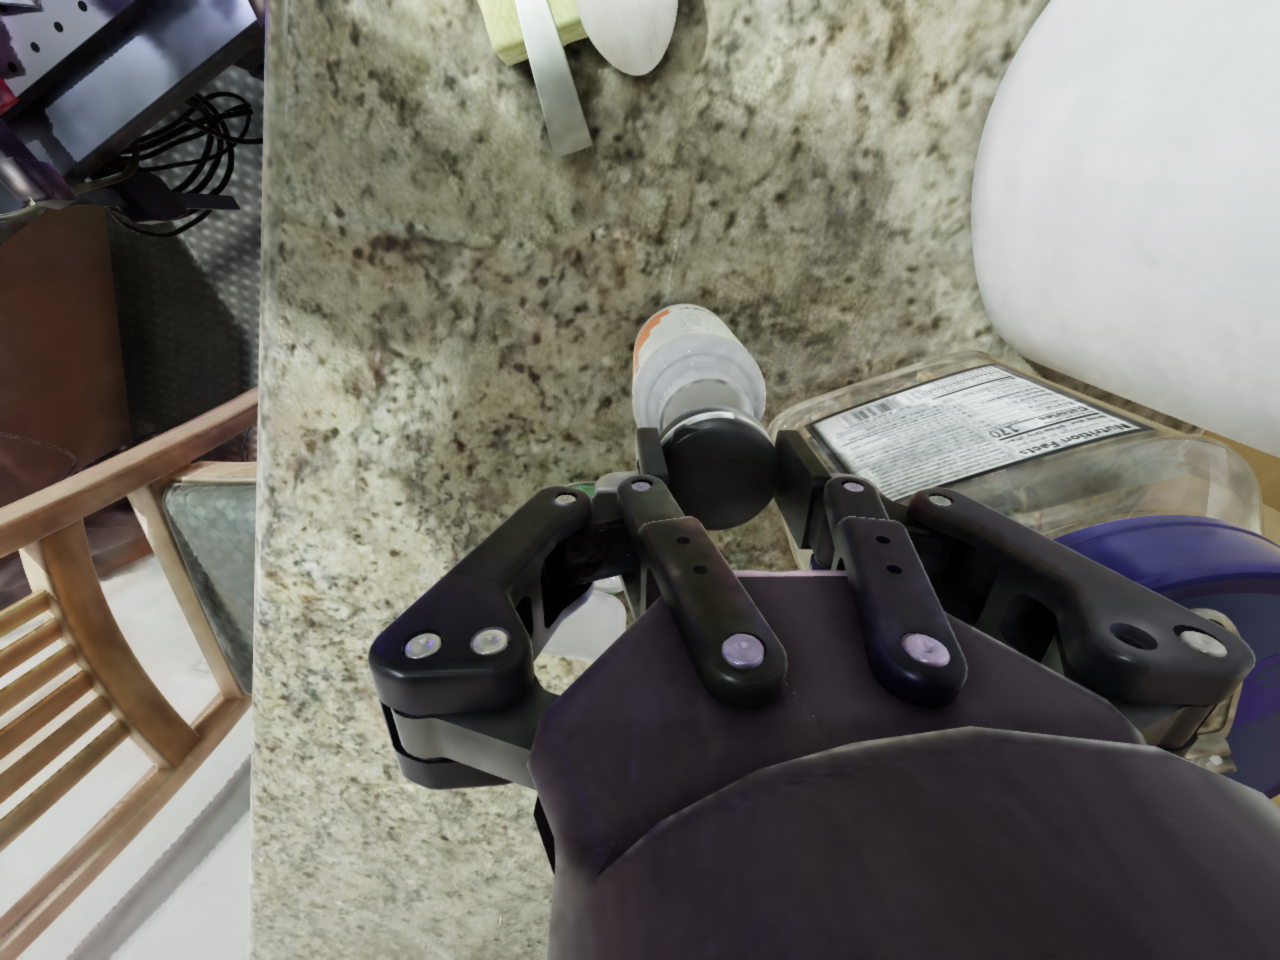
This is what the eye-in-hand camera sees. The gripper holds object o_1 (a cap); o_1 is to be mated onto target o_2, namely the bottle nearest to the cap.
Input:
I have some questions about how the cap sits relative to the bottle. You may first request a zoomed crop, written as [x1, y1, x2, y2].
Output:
[600, 330, 850, 580]
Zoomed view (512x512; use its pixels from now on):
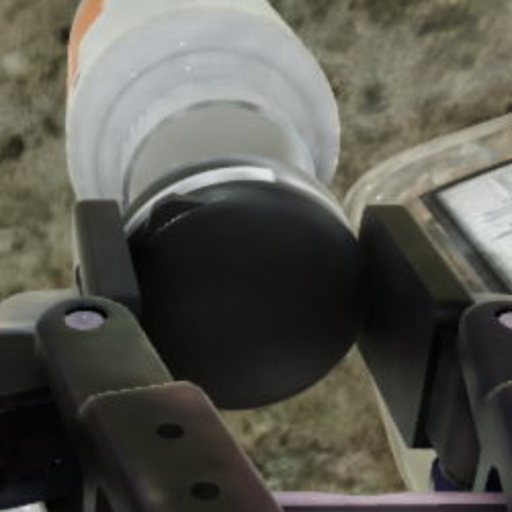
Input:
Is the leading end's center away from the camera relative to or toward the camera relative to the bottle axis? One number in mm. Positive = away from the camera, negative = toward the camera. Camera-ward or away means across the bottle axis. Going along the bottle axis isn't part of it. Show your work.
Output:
Leading end at (228, 265), bottle at (218, 194)
Gap along the axis ≈ 5.1 mm
Pushed straight on, it lands at (224, 252)
Its miss has a component of 57.4 px away from the camera
Scale that way ≈ 5.55 px/mm
Offset = 57.4 / 5.55 = 10.3 mm
Final answer: 10.3
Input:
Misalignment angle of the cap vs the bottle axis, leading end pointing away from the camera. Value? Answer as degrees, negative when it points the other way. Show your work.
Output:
Leading end at (228, 265)
10 mm back along its center line: (236, 296)
If it were straight, that would be at (236, 291)
The difference has a component of 4.8 px away from the camera
At about 5.74 px/mm, that's 4.8 / 5.74 = 0.8 mm
Its rear end leans asin(0.8 / 10) = 5° that way, so its leading end points toward the camera
Final answer: -5
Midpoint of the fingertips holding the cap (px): (230, 260)
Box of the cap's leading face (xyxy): [106, 152, 351, 365]
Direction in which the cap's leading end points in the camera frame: [-0.01, -0.52, 0.85]
